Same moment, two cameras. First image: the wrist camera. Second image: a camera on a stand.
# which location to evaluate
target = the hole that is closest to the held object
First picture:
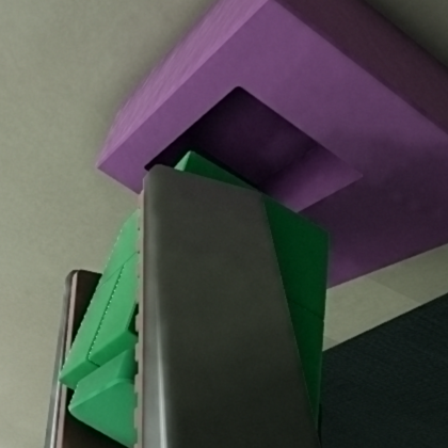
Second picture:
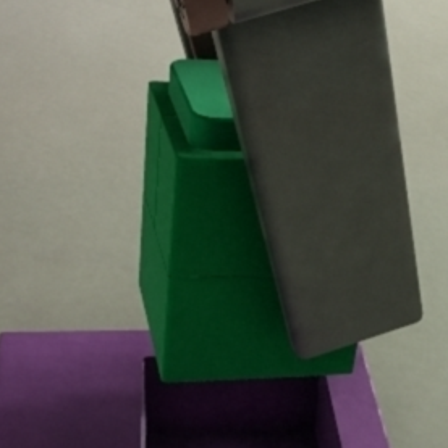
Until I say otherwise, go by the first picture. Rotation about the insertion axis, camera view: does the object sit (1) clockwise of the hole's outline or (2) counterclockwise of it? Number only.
2
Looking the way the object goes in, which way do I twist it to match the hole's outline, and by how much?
Clockwise, 8°
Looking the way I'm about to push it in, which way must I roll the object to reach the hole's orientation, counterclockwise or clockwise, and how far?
Clockwise, 8°.
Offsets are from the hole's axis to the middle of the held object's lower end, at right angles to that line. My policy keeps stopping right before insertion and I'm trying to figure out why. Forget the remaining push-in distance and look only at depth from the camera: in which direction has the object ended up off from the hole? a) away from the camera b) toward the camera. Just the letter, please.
a
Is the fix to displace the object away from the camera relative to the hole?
No
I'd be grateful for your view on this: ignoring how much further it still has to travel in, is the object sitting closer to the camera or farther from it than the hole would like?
farther
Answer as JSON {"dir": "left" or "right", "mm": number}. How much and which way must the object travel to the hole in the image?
{"dir": "right", "mm": 4}
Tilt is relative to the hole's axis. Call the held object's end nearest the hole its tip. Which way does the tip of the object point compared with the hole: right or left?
Right
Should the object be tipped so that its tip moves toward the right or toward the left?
Its tip should move toward the left.
